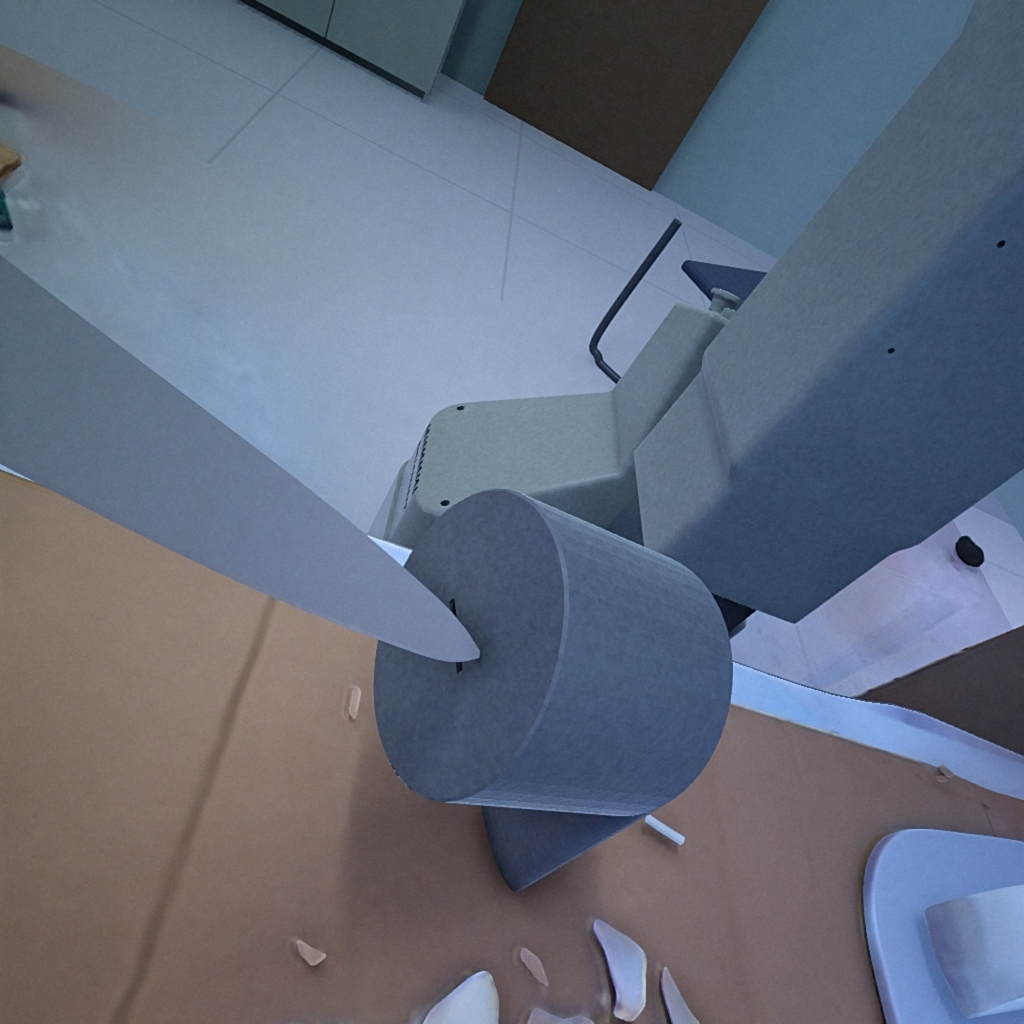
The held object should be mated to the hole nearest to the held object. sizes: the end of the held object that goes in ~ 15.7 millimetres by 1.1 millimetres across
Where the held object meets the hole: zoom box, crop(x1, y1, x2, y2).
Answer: crop(90, 440, 570, 920)
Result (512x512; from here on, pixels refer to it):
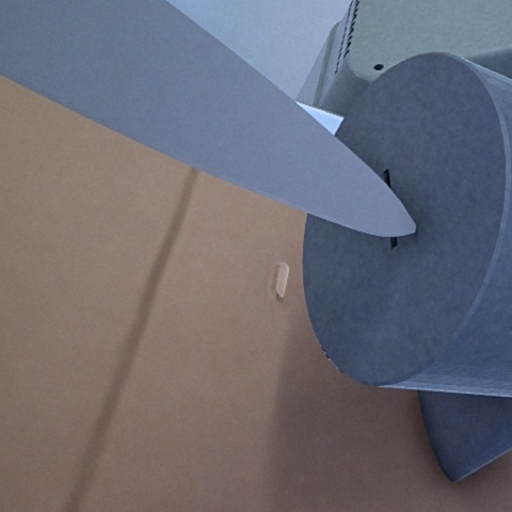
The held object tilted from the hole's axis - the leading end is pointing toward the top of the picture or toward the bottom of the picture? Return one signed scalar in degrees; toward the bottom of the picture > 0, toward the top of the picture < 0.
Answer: +11
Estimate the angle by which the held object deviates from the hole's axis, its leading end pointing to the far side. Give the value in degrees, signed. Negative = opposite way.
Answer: +18
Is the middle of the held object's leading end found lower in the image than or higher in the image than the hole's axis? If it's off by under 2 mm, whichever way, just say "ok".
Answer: Lower
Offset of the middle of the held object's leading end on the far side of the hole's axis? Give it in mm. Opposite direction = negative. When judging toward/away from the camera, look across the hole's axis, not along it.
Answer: -9.6
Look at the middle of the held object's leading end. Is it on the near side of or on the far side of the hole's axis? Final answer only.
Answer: Near side
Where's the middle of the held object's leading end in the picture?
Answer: [413, 228]
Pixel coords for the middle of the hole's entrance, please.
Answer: [390, 207]
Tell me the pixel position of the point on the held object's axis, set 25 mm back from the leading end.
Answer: [333, 177]
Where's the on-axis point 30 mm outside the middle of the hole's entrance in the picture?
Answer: [248, 171]
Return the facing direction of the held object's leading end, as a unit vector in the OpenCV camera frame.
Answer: [0.47, 0.47, 0.75]
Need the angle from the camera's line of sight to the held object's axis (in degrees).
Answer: 37°
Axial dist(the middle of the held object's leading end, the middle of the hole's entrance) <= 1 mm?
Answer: Yes
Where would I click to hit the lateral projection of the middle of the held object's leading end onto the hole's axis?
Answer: [388, 206]
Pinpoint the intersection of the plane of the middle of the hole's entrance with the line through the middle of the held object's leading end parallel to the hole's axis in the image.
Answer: [415, 229]
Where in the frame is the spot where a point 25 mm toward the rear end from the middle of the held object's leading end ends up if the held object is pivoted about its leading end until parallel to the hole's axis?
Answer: [293, 199]
